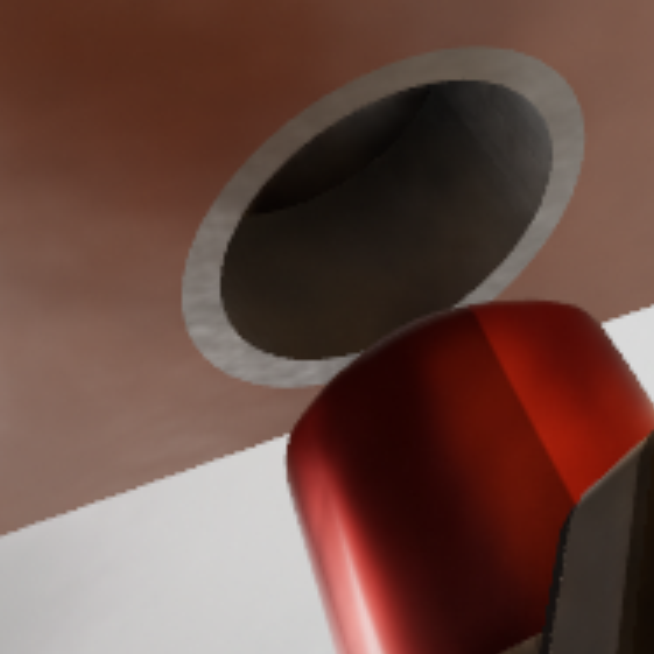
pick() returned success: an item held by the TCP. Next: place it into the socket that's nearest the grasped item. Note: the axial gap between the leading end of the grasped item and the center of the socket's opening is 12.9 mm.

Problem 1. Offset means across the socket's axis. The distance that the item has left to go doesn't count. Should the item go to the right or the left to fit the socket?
It should go to the right.

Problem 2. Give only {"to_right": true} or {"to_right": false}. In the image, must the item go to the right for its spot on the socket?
{"to_right": true}

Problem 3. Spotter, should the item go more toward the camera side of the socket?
No

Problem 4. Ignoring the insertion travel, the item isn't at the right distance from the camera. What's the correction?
Move it farther from the camera.

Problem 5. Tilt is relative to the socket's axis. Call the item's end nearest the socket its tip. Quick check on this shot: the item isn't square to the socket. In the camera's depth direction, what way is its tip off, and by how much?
Toward the camera, 5°

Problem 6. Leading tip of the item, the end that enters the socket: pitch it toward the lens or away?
Away
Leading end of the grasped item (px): (424, 354)
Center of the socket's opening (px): (392, 227)
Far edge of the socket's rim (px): (447, 310)
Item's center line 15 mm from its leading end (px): (511, 544)
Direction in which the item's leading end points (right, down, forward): [-0.39, -0.76, 0.52]
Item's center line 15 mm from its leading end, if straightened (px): (535, 520)
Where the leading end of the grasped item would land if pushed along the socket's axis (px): (341, 229)
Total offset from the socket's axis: 4.7 mm
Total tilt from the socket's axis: 10°
